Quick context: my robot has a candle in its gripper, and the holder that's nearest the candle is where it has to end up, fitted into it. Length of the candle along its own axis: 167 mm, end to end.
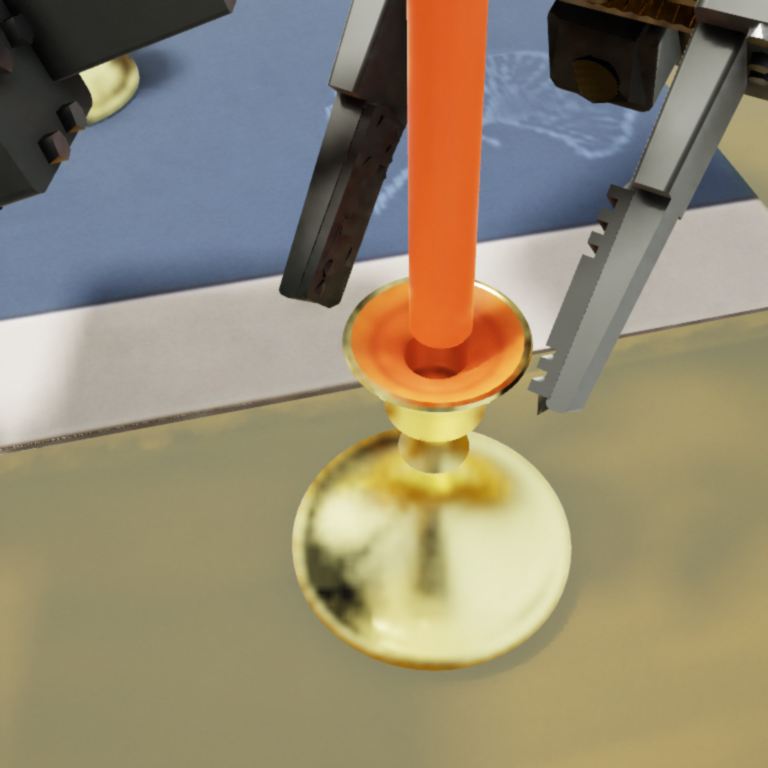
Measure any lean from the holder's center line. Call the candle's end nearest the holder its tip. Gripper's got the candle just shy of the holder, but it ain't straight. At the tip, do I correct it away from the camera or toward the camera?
Away

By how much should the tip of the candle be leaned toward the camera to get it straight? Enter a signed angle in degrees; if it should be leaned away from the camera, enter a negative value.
-5.4°

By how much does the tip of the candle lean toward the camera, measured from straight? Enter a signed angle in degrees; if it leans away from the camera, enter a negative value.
5.4°

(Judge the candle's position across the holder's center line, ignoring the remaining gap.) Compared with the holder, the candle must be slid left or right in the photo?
Left

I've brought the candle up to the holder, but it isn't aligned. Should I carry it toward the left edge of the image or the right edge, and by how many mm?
The left edge, 1 mm
